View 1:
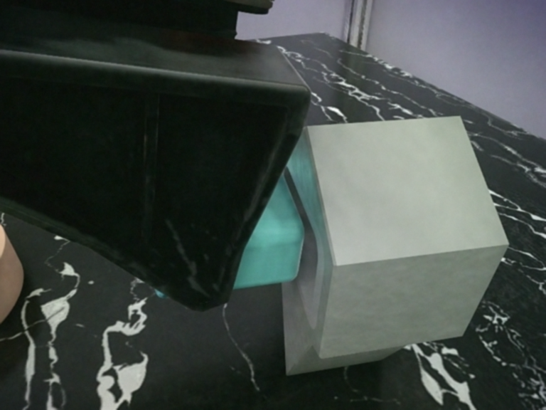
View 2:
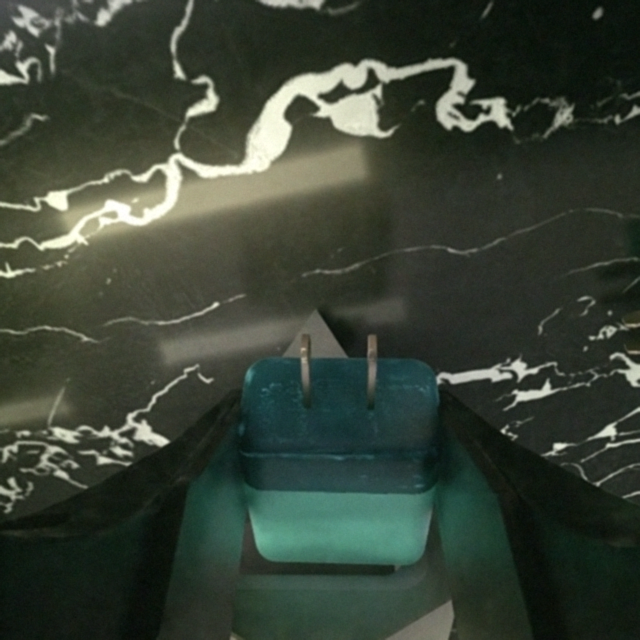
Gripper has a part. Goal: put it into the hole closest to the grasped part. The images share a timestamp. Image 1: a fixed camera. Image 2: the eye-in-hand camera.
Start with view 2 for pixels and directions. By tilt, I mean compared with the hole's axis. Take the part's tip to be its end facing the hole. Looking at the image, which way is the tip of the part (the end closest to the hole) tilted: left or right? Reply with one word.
right

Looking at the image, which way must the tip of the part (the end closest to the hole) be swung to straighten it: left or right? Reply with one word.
left

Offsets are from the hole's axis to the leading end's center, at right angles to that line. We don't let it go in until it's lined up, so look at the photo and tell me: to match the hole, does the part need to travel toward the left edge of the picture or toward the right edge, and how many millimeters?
Toward the left edge, 7.2 mm

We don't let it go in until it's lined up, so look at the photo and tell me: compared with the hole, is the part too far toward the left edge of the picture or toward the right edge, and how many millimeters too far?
Toward the right edge, 7.2 mm

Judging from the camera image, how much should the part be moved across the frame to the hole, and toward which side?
7.2 mm toward the left

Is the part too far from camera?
No

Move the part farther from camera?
Yes

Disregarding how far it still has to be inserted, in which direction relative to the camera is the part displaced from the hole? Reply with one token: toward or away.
toward

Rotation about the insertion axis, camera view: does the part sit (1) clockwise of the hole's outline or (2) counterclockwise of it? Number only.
1

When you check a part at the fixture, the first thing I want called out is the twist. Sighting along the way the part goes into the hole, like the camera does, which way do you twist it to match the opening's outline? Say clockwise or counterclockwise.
counterclockwise

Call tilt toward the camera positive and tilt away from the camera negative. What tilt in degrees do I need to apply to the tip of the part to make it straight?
+3°

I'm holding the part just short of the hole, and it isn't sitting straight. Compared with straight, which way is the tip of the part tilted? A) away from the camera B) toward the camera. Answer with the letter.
A

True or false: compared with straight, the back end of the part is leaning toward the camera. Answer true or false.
true
